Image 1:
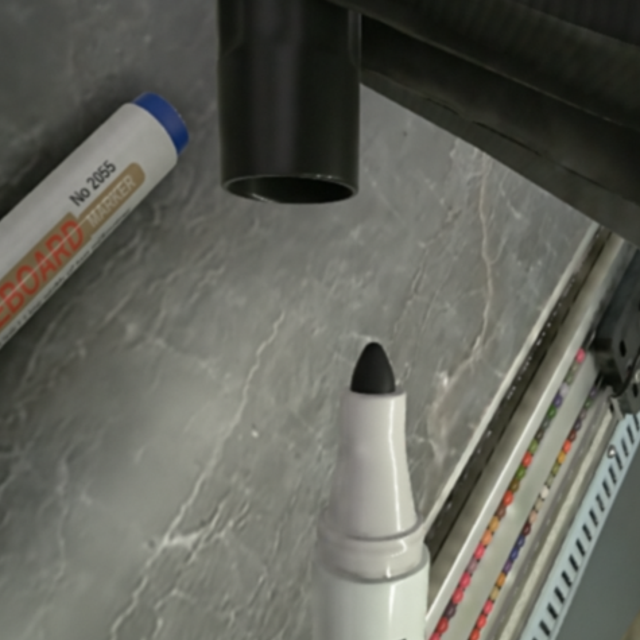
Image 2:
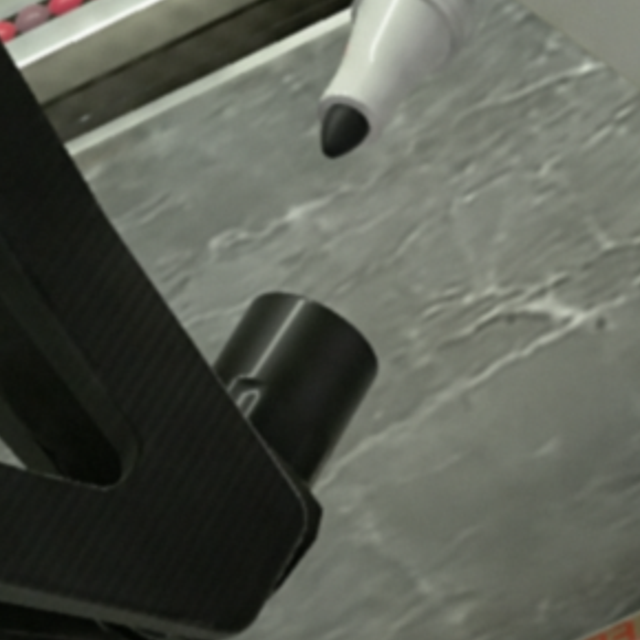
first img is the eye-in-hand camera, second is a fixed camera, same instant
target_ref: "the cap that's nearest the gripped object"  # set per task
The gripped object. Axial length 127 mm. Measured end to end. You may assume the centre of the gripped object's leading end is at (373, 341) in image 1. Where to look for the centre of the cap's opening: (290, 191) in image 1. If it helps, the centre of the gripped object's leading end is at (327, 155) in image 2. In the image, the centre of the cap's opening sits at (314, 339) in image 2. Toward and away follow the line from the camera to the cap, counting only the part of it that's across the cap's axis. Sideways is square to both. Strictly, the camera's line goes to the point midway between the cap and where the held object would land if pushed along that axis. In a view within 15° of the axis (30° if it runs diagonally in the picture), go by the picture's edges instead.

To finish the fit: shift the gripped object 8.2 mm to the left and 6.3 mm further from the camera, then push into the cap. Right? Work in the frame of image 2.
Not yet. That move goes the wrong way. Swing the gripped object's back end 6° nearer to the camera, pivoting on its leading end. Move the gripped object 8.2 mm to the right and 6.3 mm further from the camera. Then guide it straight in.
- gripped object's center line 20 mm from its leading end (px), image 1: (370, 521)
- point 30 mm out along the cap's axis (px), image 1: (294, 472)
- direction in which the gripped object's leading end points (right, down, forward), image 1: [0.01, -0.94, -0.35]
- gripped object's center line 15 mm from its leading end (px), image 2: (387, 57)
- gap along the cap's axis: 14.8 mm
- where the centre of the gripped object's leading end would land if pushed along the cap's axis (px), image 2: (257, 267)
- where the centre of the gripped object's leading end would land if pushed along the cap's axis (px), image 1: (377, 180)
